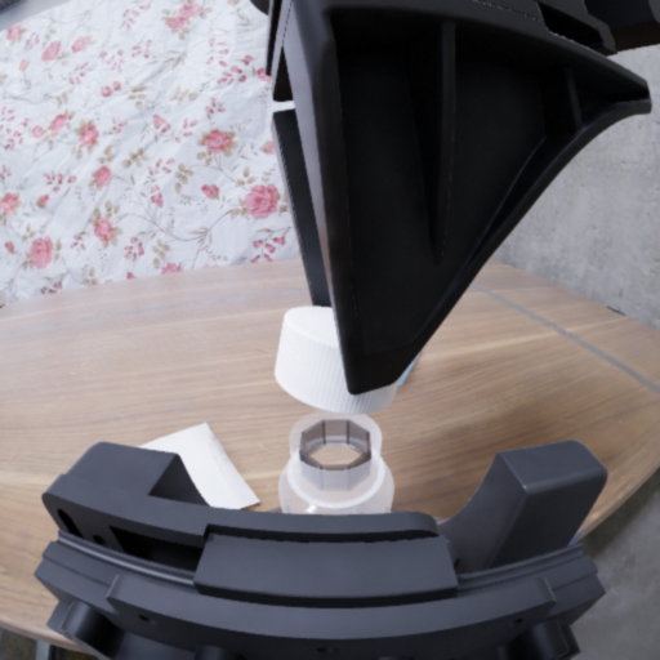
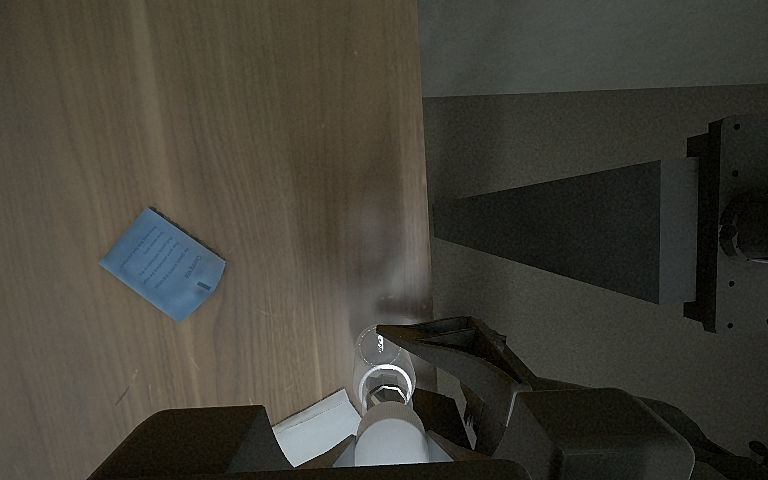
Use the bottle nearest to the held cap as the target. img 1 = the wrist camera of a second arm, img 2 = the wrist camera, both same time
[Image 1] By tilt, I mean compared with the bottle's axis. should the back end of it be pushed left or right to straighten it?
left

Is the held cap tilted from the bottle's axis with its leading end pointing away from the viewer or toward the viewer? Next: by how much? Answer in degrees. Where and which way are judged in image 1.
6° toward
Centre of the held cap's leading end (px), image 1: [335, 380]
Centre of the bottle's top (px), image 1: [335, 441]
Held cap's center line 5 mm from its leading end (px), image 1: [338, 366]
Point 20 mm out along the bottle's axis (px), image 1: [334, 395]
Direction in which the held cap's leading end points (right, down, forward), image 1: [-0.21, 0.93, 0.30]
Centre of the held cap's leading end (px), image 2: [390, 438]
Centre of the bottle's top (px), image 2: [387, 405]
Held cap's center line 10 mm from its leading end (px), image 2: [391, 450]
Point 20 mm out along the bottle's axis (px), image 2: [389, 430]
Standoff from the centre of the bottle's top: 25.4 mm
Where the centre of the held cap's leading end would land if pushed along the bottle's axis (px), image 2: [387, 404]
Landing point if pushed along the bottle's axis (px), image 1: [335, 441]
